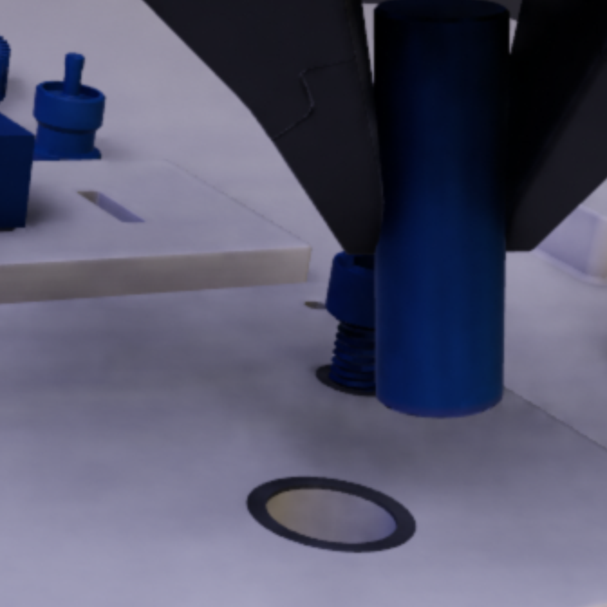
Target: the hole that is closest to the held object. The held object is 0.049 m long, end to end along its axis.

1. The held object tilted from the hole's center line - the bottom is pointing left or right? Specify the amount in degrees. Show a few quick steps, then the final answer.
Bottom at (439, 397)
30 mm back along its center line: (441, 165)
If it were straight, that would be at (483, 171)
The difference has a component of 42.9 px left
At about 8.25 px/mm, that's 42.9 / 8.25 = 5.2 mm
Its top leans asin(5.2 / 30) = 10° that way, so its bottom points right
Final answer: Right, 10°
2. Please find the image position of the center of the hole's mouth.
(332, 513)
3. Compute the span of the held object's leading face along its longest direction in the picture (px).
127 px
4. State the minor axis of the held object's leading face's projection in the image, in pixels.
43 px
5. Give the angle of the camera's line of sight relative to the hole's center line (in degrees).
65°
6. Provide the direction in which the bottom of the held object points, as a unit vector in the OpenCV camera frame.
[-0.03, 0.93, 0.36]
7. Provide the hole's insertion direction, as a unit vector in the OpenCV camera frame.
[-0.21, 0.91, 0.37]
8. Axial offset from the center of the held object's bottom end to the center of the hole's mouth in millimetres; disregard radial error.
18.8 mm
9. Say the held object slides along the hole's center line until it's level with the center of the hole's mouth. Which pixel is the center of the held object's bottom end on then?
(413, 530)
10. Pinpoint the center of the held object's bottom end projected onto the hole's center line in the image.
(355, 379)
